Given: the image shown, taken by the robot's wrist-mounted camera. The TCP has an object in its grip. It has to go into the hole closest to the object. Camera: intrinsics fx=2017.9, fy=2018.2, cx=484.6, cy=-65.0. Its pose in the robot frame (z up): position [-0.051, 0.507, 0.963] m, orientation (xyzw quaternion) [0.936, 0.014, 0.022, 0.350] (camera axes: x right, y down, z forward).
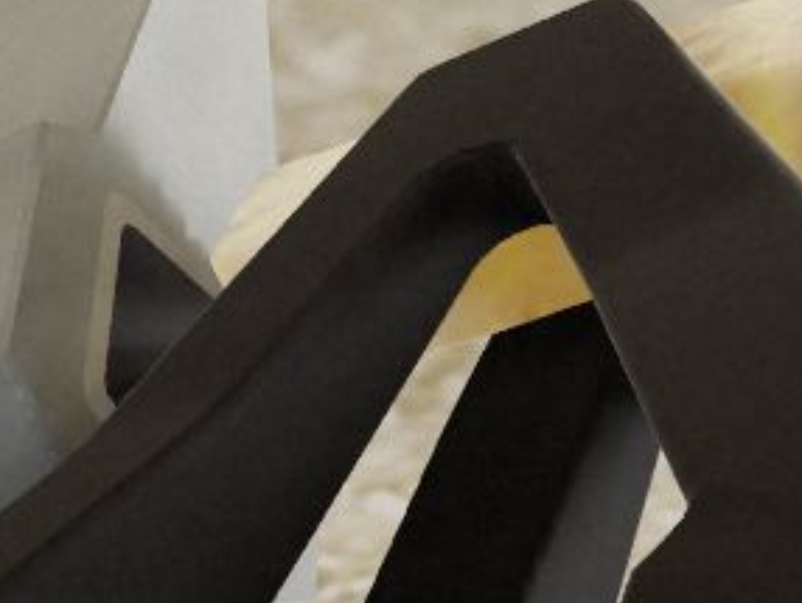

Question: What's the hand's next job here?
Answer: Tilt the object's rear end 3° up in the image and 5° away from the camera, pivoting on its leading end. Roll it 21° counterclockwise, as seen from its rear end. Move the object 2.2 mm down in the image and 3.4 mm towards the camera. Then slide it straight in.

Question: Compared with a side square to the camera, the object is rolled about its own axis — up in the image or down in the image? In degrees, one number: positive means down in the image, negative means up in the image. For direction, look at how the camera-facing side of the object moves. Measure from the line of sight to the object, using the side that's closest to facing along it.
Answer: 25

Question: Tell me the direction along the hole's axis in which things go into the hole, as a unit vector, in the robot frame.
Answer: [-0.84, -0.55, 0.00]

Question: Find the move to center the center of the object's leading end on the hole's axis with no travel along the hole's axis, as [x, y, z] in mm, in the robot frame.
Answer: [-0.5, 0.7, 4.0]

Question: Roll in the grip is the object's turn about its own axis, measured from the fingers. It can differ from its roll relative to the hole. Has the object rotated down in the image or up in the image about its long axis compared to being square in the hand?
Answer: Up

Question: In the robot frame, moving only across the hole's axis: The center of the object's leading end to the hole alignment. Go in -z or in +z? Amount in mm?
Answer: +z, 4.0 mm

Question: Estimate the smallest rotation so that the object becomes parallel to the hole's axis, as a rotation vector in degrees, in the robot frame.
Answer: [-3, 5, -1]

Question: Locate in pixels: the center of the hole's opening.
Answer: (185, 364)

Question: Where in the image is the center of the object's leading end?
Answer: (268, 289)

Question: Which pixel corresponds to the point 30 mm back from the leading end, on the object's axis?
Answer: (710, 135)

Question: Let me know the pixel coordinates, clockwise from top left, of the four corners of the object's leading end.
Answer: (249, 172), (338, 314), (287, 410), (191, 260)

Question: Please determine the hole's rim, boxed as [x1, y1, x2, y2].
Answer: [99, 216, 259, 514]

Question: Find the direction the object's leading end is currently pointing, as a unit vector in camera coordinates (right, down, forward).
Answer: [-0.85, 0.35, 0.40]

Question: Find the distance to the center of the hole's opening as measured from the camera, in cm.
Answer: 12.4 cm

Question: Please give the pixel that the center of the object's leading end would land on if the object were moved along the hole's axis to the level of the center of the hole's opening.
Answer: (198, 318)

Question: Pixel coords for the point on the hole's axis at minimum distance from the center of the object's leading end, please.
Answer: (256, 335)

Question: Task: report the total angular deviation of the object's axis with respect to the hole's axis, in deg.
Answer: 6°
